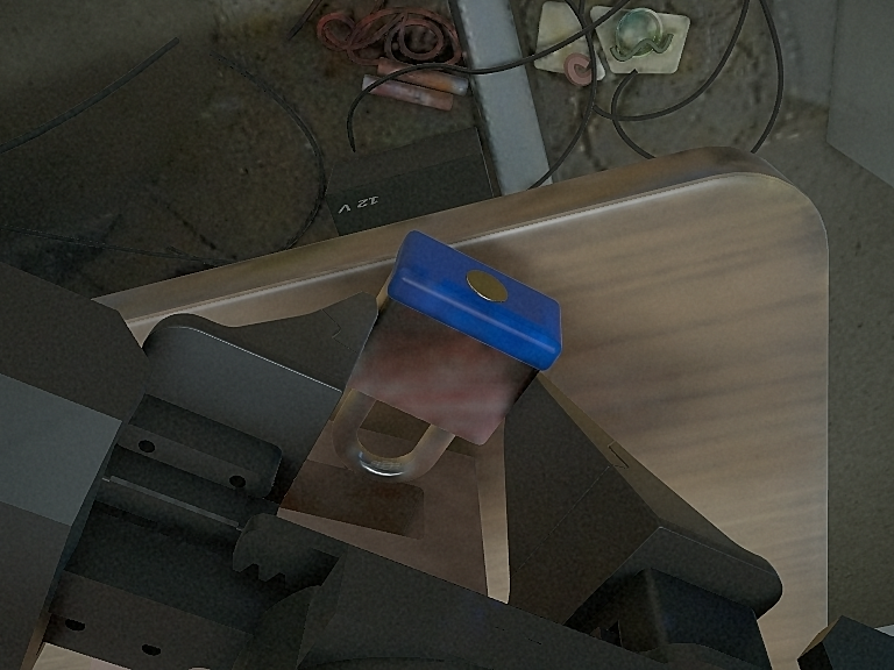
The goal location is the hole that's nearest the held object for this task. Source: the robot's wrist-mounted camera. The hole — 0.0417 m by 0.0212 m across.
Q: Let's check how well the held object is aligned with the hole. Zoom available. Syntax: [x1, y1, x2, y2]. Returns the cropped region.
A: [90, 100, 570, 580]
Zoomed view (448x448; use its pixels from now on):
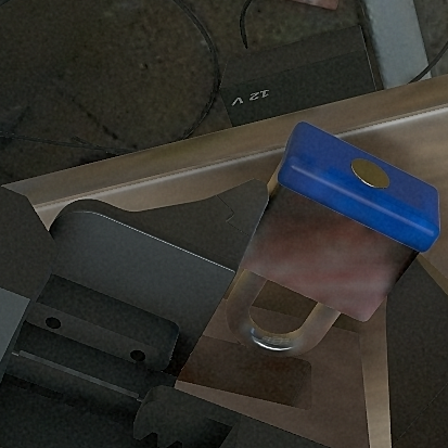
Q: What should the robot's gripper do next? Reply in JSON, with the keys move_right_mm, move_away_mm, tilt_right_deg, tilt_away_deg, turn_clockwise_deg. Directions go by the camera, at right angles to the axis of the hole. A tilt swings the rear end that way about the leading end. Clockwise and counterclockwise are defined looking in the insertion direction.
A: {"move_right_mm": -0.7, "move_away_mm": -4.9, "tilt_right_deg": -9, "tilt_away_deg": 5, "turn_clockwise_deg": -5}
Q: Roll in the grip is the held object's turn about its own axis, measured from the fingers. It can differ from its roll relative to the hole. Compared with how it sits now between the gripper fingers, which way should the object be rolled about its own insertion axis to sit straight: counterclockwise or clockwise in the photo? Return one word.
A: counterclockwise
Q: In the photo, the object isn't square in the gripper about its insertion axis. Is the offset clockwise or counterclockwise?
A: Clockwise
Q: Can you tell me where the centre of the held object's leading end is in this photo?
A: (255, 348)
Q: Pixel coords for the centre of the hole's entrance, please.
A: (244, 369)
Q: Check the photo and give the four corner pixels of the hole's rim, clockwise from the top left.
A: (180, 329), (311, 361), (312, 411), (169, 378)
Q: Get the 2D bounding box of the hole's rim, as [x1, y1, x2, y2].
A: [169, 329, 312, 411]
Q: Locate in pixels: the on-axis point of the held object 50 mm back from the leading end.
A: (332, 231)
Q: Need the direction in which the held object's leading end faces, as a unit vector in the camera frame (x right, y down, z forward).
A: [-0.46, 0.71, 0.54]
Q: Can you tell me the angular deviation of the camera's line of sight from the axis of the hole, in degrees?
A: 49°
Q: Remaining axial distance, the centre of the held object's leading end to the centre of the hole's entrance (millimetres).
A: 4.9 mm
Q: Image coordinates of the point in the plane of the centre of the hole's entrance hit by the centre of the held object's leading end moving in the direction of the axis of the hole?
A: (251, 360)
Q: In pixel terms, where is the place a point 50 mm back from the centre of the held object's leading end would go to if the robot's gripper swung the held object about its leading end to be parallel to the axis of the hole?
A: (308, 210)
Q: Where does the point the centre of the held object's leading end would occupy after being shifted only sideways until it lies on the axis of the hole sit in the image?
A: (249, 357)
